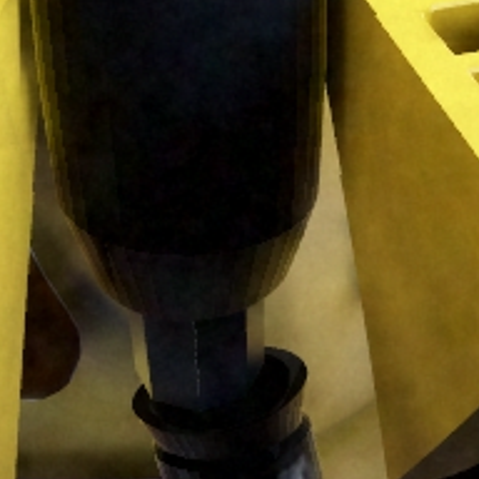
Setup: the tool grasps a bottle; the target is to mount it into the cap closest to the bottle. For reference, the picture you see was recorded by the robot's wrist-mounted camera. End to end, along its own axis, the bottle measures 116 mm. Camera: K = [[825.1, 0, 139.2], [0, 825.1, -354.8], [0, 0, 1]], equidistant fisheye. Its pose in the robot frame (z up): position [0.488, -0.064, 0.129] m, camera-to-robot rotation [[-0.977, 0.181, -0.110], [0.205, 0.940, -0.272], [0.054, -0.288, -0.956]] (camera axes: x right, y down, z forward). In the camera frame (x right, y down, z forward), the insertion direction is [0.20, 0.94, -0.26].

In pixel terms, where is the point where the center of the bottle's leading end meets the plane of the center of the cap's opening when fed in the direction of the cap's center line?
(204, 385)
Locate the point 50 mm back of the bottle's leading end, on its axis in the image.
(188, 107)
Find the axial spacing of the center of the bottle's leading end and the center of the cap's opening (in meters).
0.0038 m
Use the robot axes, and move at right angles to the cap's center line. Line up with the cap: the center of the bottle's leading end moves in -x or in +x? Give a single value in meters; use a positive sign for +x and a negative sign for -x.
-0.0022
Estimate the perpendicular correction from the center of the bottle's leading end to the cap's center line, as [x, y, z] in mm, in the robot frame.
[-2.2, 0.0, 1.9]
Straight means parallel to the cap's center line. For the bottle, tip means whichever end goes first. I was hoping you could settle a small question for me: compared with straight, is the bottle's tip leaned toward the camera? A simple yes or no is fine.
No
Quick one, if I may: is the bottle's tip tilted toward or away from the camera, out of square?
Away
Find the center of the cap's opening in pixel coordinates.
(220, 388)
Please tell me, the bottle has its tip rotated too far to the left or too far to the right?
Too far to the left.
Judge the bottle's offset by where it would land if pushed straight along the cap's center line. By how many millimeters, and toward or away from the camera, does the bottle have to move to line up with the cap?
1.9 mm toward the camera.
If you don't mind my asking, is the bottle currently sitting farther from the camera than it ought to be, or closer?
farther
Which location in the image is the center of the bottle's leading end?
(199, 368)
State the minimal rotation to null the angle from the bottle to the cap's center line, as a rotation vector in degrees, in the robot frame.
[14, 0, 7]
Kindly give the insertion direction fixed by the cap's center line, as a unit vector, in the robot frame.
[0.00, 1.00, -0.01]
